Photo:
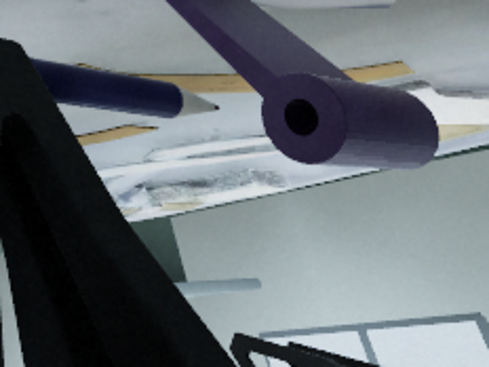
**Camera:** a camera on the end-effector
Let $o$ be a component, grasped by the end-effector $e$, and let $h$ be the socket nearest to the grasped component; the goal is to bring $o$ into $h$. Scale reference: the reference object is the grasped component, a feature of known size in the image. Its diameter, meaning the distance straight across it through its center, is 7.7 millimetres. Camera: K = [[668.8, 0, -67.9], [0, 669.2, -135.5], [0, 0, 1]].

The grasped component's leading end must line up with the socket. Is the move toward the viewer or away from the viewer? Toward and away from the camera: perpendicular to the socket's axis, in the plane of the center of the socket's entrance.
toward
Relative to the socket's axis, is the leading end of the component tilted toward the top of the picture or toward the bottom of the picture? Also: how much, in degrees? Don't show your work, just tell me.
1° down
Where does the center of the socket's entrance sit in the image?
(300, 117)
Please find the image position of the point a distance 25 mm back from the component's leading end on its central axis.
(145, 96)
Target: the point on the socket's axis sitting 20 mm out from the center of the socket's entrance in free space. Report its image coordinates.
(251, 111)
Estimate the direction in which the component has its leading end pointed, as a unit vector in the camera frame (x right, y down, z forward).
[0.84, 0.27, 0.48]
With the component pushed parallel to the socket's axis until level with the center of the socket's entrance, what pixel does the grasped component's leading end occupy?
(292, 116)
